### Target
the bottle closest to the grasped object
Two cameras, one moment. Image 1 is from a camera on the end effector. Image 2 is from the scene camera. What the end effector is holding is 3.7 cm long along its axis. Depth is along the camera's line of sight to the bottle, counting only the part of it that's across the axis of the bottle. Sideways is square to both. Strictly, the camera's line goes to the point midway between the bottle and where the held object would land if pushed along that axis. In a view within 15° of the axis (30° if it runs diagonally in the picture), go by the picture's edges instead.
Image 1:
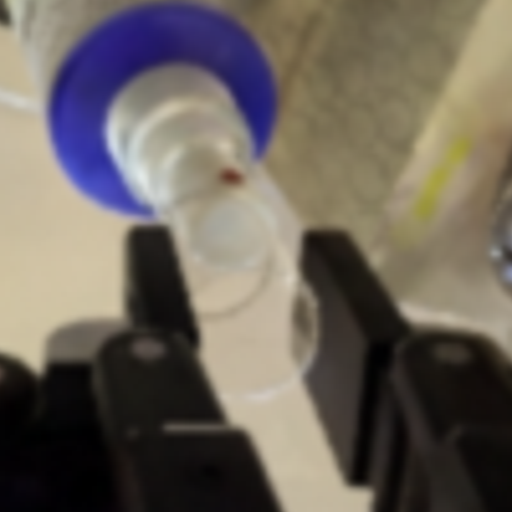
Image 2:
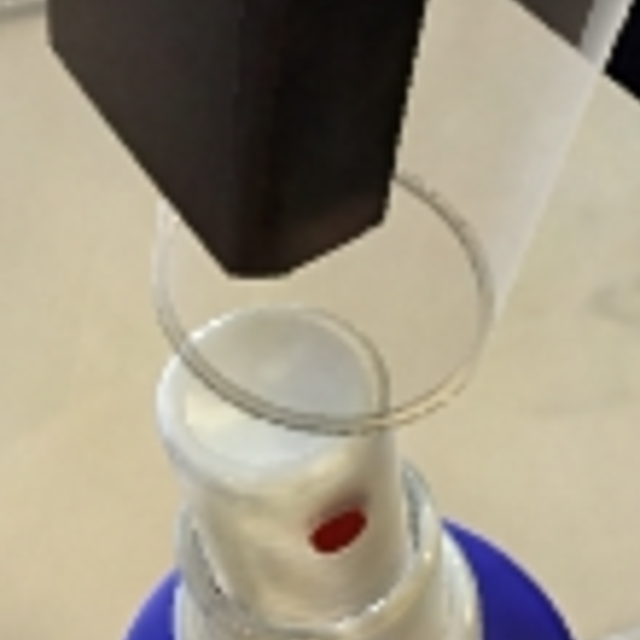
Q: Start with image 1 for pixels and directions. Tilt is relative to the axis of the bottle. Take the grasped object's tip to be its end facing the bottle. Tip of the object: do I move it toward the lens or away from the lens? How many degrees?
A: Toward the lens, 14°
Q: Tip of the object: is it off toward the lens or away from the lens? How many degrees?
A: Away from the lens, 14°
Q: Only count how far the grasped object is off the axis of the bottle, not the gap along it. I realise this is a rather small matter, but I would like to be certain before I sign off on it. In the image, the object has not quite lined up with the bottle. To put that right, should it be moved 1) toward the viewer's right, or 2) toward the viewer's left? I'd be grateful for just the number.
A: 1
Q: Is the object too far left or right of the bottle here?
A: left
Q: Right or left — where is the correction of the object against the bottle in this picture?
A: Right
